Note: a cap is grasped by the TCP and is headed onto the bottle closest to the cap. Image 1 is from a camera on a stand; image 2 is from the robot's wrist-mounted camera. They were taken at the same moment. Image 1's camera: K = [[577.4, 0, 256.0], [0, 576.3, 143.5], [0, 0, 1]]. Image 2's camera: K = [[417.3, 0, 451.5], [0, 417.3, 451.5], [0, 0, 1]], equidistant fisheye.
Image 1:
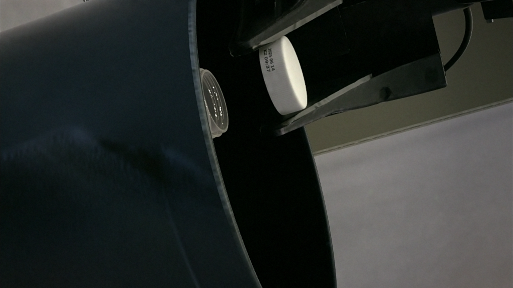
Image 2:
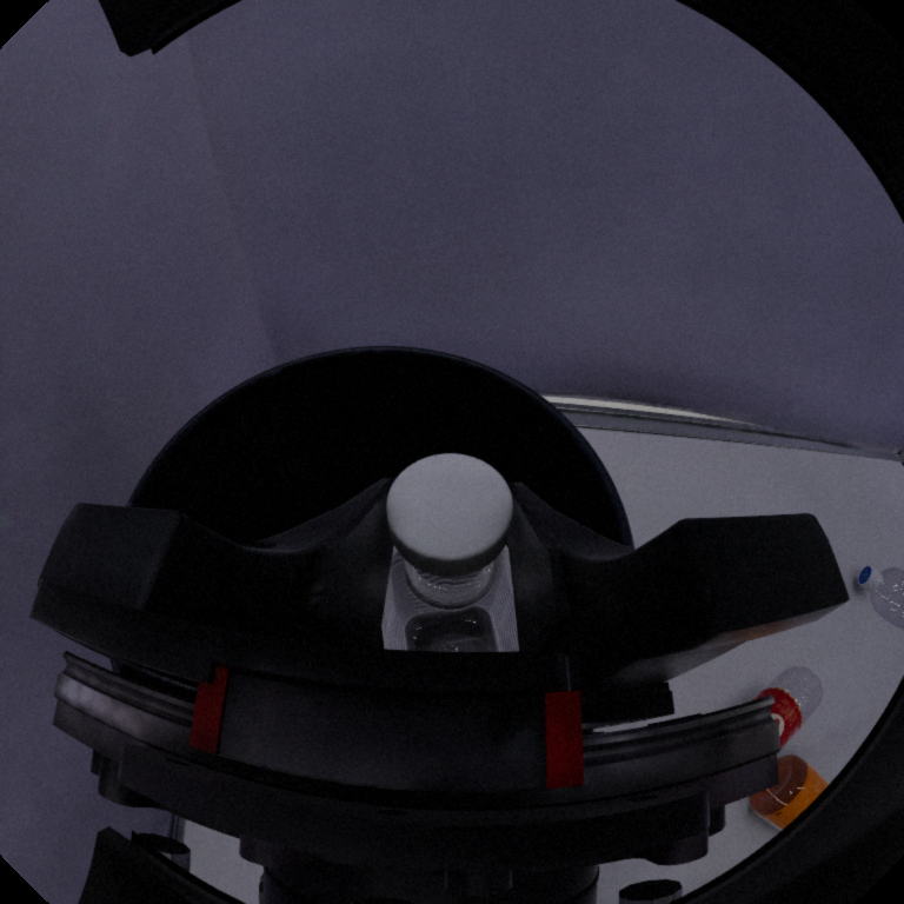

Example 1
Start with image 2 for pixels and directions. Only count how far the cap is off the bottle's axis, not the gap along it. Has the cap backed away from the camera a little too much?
No
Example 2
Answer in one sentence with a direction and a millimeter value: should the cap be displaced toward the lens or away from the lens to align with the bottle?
It should be displaced 5 mm away from the lens.
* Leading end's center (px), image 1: [272, 78]
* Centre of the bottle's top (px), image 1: [215, 100]
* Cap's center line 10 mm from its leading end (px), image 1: [290, 73]
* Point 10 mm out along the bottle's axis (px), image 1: [233, 95]
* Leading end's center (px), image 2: [450, 521]
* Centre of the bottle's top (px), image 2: [449, 549]
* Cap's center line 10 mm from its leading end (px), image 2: [449, 505]
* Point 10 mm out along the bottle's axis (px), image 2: [448, 538]
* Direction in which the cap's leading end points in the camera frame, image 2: [0.01, 0.64, 0.76]
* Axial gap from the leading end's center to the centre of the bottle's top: 32 mm
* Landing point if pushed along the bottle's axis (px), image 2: [451, 560]
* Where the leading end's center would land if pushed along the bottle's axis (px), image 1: [216, 96]
